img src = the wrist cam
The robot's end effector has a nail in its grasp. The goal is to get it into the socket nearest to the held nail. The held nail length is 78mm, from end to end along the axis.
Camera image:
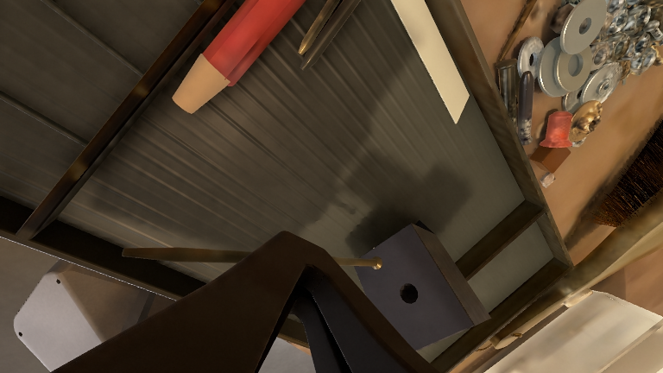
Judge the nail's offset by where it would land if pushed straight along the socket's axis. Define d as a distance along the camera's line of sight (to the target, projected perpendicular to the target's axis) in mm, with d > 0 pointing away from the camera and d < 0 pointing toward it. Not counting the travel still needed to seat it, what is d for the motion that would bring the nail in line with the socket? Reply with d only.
-8
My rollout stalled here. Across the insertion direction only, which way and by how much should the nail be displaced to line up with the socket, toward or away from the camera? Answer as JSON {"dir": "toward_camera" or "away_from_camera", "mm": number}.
{"dir": "toward_camera", "mm": 8}
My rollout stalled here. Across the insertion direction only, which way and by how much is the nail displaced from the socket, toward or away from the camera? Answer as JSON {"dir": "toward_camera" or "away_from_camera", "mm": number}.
{"dir": "away_from_camera", "mm": 8}
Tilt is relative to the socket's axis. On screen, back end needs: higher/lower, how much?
Higher, 3°
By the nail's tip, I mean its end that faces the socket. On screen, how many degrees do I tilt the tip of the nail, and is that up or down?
3°, down
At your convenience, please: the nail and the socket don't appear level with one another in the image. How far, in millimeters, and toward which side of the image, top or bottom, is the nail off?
Toward the top, 10 mm
